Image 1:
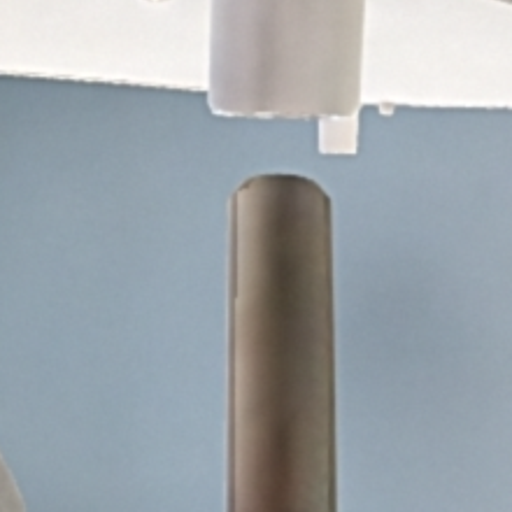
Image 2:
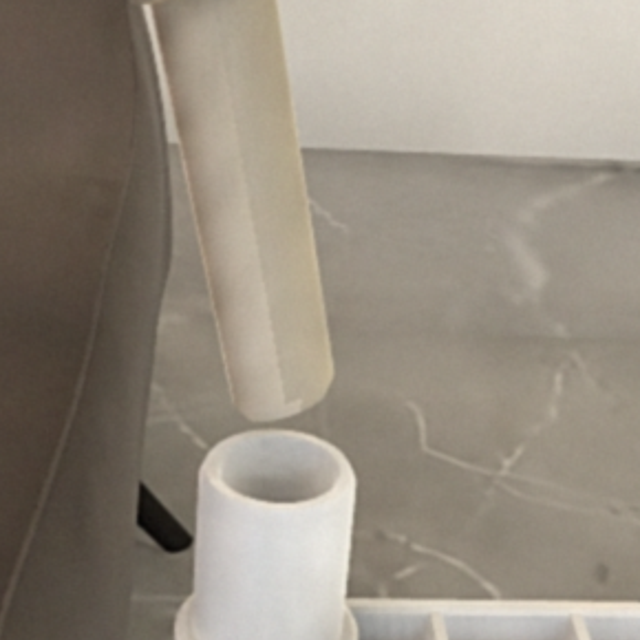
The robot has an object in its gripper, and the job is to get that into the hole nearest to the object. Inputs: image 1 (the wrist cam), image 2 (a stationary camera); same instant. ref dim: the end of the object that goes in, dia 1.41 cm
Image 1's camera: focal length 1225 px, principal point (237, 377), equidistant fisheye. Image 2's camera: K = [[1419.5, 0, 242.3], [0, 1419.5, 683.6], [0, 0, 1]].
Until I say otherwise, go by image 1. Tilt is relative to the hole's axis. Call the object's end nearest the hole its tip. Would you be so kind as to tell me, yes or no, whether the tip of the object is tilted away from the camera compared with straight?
Yes

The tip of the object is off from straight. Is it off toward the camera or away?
away
